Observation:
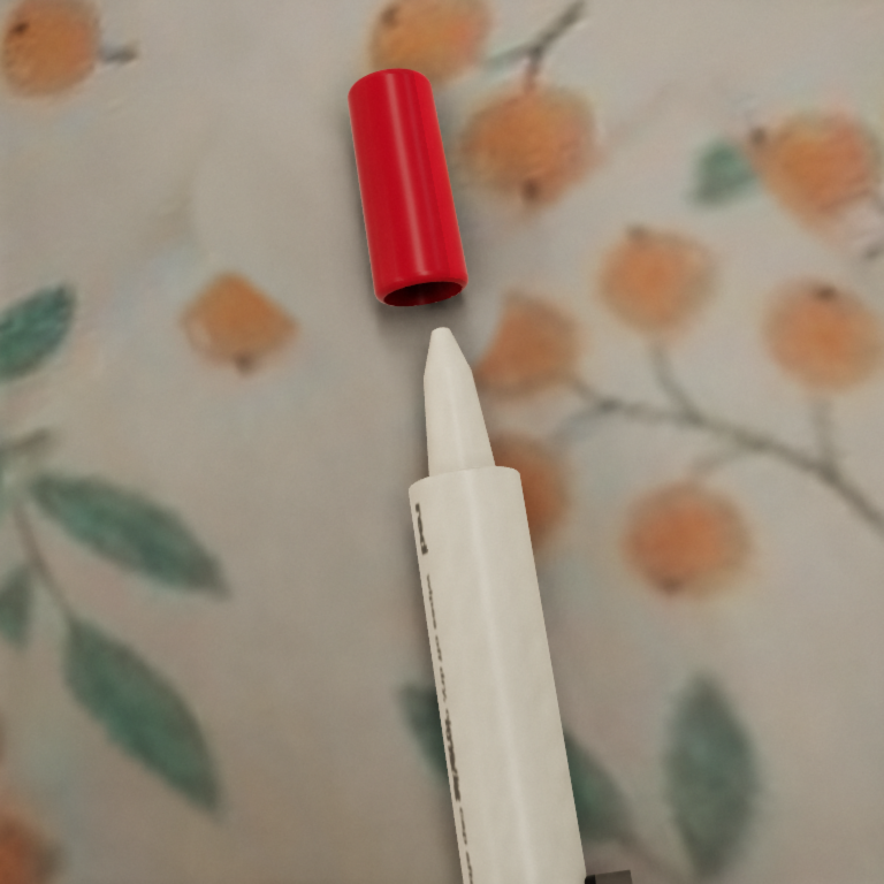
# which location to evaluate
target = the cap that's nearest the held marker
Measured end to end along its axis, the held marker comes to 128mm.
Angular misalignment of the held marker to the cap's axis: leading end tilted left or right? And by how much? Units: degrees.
1 degree right
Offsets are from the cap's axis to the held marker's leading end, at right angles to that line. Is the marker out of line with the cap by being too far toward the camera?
Yes
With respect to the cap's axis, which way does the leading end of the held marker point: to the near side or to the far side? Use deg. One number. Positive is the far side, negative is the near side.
8
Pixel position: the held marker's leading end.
(440, 330)
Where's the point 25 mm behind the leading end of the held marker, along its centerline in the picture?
(462, 474)
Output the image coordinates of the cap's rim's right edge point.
(462, 287)
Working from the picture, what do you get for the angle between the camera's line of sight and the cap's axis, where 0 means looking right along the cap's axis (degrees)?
75
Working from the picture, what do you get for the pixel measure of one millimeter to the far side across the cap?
1.6
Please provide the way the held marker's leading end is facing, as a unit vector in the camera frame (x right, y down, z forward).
[-0.14, -0.95, 0.26]
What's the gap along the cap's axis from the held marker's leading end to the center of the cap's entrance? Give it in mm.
8 mm
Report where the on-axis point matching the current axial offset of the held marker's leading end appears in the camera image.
(430, 337)
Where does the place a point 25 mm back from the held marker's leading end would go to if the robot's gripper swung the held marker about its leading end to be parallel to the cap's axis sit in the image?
(465, 477)
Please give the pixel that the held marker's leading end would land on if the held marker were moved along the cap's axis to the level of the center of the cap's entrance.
(433, 285)
